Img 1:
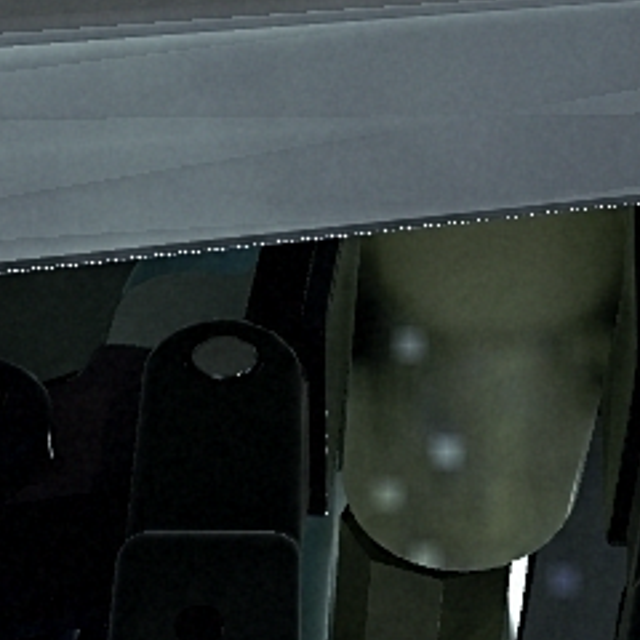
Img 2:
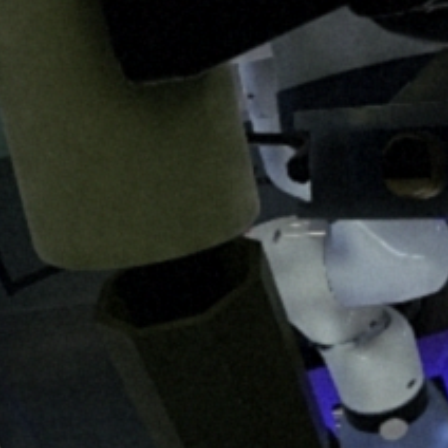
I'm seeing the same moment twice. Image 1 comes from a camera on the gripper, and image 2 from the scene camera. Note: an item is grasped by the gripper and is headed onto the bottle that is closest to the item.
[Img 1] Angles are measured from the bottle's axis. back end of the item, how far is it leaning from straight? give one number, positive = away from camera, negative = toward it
-14°
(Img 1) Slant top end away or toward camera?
away
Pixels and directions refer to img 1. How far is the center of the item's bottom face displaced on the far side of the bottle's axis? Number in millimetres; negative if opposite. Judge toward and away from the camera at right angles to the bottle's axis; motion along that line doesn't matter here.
-0.3
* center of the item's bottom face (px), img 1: (459, 482)
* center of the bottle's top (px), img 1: (436, 518)
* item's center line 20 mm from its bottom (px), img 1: (475, 350)
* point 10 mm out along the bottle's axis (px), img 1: (444, 442)
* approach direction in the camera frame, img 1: [-0.06, 0.77, 0.63]
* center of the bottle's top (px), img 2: (177, 278)
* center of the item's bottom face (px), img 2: (149, 236)
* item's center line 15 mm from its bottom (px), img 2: (123, 103)
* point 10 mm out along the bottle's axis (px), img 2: (147, 201)
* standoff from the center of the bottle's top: 5.4 mm
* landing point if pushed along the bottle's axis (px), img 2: (165, 276)
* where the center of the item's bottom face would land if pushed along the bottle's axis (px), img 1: (455, 521)
